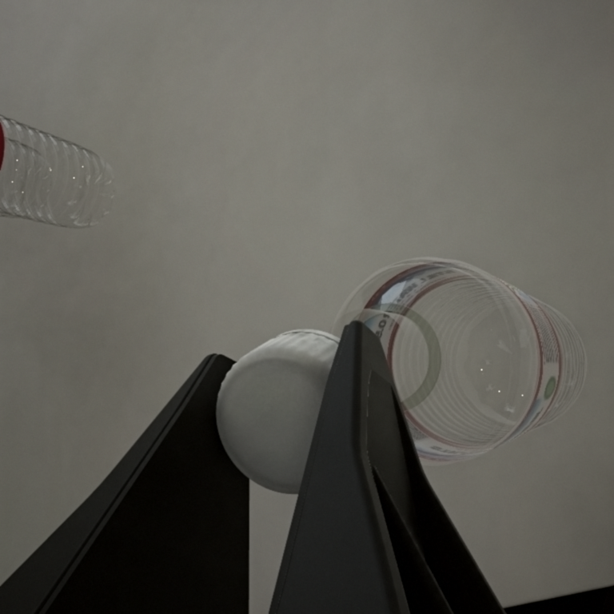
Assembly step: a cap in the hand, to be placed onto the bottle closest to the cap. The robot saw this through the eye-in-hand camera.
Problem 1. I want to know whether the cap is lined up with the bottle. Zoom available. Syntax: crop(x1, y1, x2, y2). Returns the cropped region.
crop(220, 240, 580, 600)
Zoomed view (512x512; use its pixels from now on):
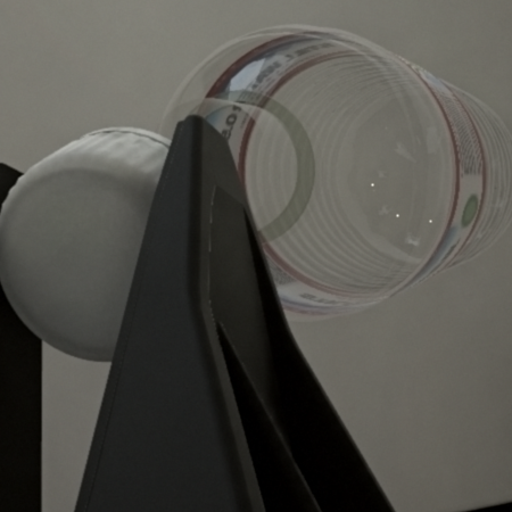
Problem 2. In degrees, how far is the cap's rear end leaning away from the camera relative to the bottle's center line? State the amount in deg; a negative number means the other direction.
-10
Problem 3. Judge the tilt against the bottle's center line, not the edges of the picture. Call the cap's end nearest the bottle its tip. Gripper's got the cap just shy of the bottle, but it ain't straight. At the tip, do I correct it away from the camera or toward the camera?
Toward
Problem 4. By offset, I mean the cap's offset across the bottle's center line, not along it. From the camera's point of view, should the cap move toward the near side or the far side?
Toward the far side.
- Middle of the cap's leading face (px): (127, 226)
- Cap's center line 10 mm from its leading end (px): (103, 249)
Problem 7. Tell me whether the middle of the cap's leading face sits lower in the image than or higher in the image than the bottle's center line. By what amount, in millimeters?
Lower, 9.0 mm
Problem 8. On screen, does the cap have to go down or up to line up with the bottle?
Up
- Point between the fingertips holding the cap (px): (94, 150)
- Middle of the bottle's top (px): (236, 168)
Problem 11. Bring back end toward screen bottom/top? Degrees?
Toward screen top, 14°
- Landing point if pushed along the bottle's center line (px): (253, 216)
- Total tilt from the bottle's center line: 18 degrees
